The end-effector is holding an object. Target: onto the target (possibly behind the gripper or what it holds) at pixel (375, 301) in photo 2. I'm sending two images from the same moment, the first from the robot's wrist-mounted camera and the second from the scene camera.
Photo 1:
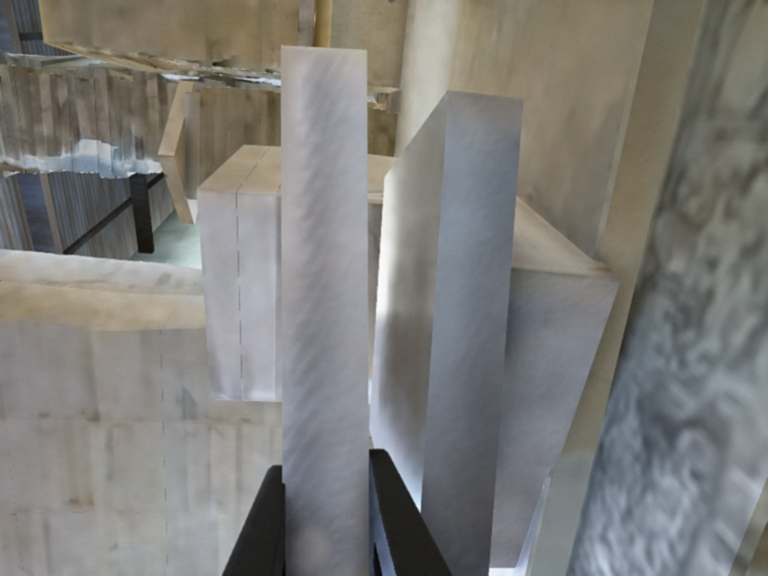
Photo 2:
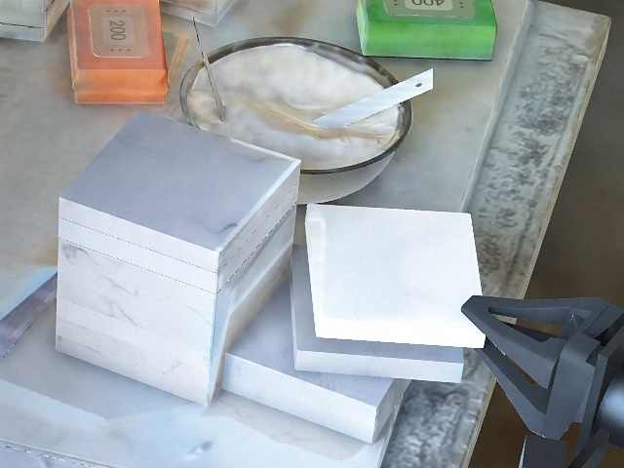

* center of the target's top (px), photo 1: (394, 317)
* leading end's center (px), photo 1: (350, 313)
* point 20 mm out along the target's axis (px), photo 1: (326, 313)
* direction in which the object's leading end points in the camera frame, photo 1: [0.99, 0.00, 0.13]
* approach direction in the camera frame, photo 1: [0.99, 0.06, 0.12]
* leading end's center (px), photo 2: (392, 283)
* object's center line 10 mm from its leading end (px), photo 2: (394, 271)
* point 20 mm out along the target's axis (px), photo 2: (378, 275)
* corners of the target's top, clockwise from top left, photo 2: (290, 243), (453, 253), (465, 363), (292, 353)
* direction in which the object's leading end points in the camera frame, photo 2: [-0.10, 0.75, 0.66]
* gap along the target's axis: 14 mm
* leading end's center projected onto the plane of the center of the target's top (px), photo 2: (389, 301)
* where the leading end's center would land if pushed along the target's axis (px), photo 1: (398, 316)

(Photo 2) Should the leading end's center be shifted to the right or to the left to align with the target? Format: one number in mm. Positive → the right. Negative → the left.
-8

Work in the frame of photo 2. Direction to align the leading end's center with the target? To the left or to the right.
left

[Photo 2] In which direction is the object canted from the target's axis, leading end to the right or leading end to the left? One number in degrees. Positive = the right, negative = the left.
-1.2

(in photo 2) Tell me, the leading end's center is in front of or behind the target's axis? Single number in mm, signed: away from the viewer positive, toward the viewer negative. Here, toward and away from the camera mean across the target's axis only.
2

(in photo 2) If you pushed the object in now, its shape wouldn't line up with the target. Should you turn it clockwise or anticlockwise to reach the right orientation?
Turn it clockwise.

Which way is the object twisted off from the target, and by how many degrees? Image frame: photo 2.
Counterclockwise, 1.6°

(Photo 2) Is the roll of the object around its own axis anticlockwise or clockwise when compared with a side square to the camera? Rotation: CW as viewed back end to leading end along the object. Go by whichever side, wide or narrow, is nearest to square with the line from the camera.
anticlockwise

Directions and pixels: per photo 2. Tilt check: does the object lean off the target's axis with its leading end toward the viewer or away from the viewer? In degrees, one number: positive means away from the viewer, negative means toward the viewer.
3.6

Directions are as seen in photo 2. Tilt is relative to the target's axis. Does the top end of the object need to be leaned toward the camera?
No

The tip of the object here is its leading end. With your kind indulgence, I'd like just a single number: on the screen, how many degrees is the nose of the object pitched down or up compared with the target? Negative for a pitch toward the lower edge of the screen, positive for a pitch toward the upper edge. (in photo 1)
+3.8°

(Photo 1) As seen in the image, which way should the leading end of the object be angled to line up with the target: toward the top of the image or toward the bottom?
bottom
